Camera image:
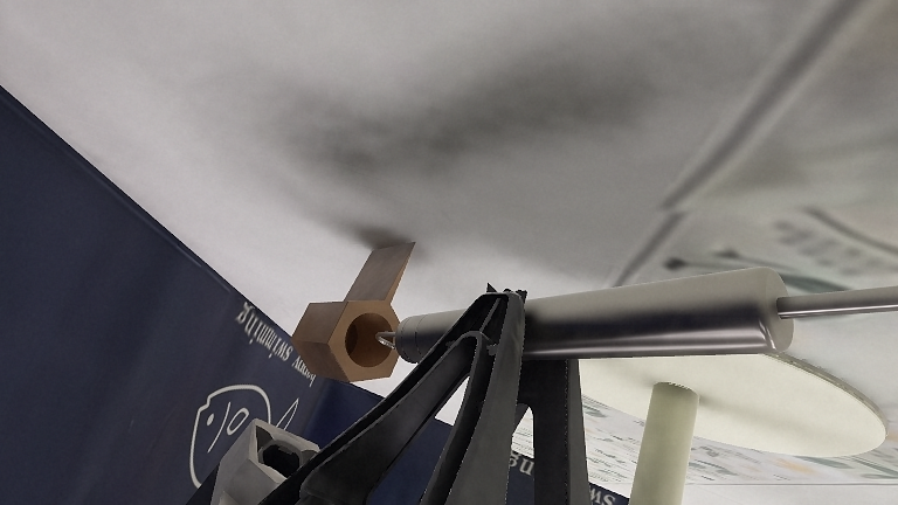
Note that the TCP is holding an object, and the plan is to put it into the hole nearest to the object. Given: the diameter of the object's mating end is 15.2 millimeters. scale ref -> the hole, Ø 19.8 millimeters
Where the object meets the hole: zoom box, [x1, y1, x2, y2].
[350, 250, 490, 390]
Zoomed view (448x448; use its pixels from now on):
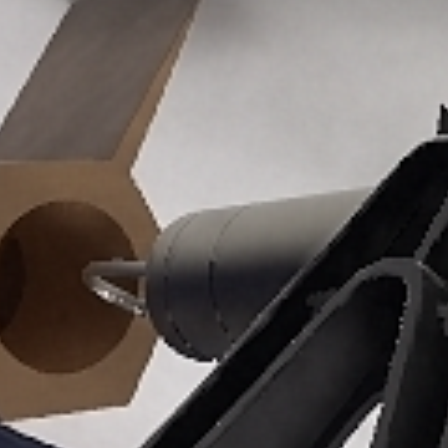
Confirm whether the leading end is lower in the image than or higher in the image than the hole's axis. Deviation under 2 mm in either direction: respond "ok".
ok
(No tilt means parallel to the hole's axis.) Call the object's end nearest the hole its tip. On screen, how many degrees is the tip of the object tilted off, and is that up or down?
6°, down
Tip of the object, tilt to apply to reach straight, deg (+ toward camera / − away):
-4°
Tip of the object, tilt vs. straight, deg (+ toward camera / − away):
4°
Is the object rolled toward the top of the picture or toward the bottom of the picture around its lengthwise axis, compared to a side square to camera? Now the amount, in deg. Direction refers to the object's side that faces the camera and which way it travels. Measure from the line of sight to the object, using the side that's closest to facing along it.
Up, 29 degrees
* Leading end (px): (108, 294)
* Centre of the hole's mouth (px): (65, 286)
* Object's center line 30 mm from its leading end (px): (283, 278)
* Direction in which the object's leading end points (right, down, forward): [-0.65, 0.18, 0.73]
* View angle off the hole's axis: 28 degrees
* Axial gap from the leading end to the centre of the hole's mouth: 10 mm
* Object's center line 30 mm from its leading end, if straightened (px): (264, 307)
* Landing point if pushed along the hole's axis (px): (64, 290)
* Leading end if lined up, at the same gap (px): (108, 290)
